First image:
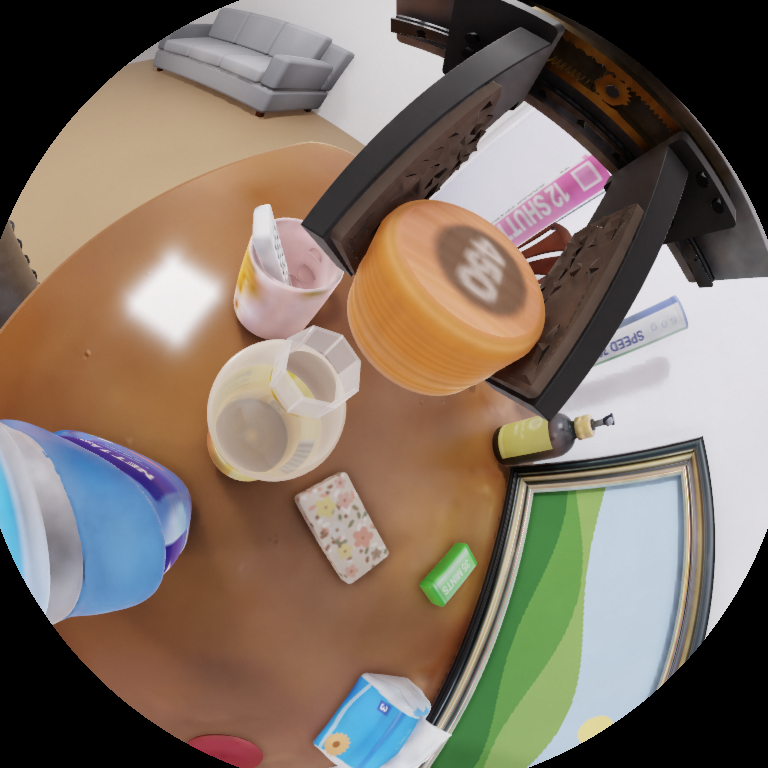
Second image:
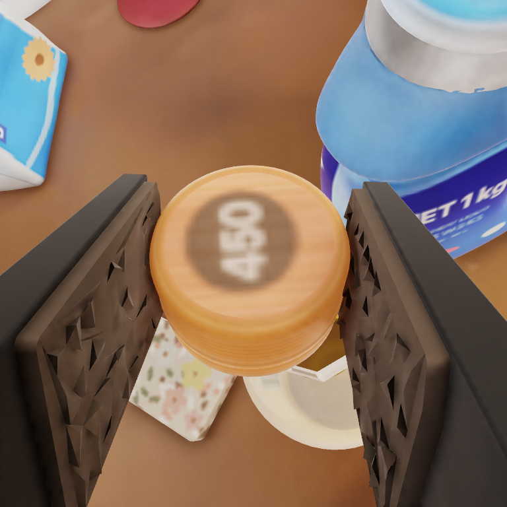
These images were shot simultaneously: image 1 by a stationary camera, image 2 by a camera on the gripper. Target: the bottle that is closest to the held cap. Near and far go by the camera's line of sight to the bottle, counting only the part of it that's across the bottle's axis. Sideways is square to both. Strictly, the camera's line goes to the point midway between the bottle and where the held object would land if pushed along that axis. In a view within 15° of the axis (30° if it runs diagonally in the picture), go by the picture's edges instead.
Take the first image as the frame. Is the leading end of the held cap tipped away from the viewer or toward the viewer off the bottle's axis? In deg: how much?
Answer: 13° away
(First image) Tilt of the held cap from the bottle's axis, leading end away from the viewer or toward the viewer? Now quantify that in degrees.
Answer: 13° away
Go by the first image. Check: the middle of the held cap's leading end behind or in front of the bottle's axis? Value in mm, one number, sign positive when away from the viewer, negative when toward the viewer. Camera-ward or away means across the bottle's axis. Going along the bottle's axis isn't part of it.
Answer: 1.6
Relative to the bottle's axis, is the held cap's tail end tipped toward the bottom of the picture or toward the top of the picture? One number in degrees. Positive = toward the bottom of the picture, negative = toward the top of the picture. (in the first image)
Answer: -9
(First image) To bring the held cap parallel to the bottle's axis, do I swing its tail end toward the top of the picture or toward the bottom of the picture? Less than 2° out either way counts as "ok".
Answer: Down
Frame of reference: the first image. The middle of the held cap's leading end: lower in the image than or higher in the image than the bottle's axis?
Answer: Lower
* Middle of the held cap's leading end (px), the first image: (425, 319)
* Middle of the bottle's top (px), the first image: (323, 365)
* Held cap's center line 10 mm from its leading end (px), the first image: (450, 291)
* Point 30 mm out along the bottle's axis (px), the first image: (379, 315)
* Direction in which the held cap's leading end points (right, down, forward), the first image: [-0.32, 0.29, 0.90]
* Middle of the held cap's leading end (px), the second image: (252, 291)
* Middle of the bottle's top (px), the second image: (310, 324)
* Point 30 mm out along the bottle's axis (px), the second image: (293, 297)
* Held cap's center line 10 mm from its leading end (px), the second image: (250, 266)
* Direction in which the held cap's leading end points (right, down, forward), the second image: [0.02, 0.49, 0.87]
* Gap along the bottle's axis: 37.7 mm
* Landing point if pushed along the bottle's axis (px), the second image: (284, 326)
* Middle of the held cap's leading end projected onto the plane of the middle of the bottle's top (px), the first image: (340, 378)
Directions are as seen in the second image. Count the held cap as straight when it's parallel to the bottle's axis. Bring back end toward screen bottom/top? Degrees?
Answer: Toward screen bottom, 11°
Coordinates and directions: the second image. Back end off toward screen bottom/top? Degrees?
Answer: Toward screen top, 11°
